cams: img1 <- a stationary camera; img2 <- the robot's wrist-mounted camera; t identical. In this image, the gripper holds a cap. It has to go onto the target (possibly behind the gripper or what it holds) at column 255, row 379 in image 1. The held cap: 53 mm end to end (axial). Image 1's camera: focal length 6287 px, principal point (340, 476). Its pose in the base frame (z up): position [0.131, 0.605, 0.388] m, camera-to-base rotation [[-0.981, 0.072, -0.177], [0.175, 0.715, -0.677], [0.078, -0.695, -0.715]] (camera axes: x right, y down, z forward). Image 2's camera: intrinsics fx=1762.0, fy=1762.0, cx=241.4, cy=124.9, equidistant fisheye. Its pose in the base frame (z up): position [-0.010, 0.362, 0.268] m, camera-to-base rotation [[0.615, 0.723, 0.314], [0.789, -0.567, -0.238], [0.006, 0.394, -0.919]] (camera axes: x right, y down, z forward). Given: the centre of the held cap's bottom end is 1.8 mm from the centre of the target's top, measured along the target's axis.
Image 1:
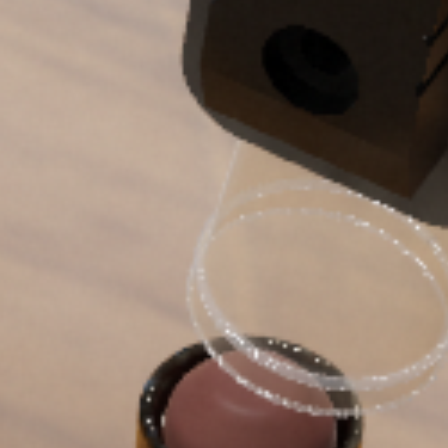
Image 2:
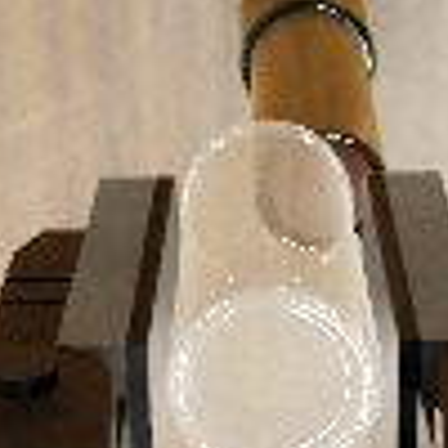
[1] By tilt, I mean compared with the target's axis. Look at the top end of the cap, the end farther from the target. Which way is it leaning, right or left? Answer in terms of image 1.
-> Right
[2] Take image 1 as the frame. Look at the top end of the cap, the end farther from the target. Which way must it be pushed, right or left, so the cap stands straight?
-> Left
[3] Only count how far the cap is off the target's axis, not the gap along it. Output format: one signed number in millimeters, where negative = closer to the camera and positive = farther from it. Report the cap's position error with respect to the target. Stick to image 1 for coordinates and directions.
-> 5.1
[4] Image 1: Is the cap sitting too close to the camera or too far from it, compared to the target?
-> Too far
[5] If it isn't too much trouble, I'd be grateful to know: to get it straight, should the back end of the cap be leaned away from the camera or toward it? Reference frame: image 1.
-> Away
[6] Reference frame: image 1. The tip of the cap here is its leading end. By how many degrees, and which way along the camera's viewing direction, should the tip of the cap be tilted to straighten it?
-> 3° toward the camera
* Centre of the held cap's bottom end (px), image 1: (319, 312)
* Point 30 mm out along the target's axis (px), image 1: (288, 40)
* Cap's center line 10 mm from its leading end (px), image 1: (352, 212)
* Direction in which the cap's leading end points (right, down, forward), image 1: [-0.22, 0.63, 0.75]
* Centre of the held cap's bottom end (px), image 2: (266, 201)
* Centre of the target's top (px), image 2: (323, 205)
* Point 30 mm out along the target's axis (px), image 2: (338, 344)
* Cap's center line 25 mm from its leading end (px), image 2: (270, 276)
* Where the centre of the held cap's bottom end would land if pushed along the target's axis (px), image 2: (266, 194)
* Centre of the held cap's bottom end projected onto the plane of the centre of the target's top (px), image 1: (317, 331)
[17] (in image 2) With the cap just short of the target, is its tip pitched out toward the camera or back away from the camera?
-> Back away from the camera
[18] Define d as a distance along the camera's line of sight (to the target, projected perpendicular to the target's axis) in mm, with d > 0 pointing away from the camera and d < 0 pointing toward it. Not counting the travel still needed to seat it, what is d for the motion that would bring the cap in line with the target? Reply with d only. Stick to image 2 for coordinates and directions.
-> 1.8
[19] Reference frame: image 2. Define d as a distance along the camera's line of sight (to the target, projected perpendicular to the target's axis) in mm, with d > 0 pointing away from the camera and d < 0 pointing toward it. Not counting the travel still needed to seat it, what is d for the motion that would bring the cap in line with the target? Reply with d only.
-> 1.8
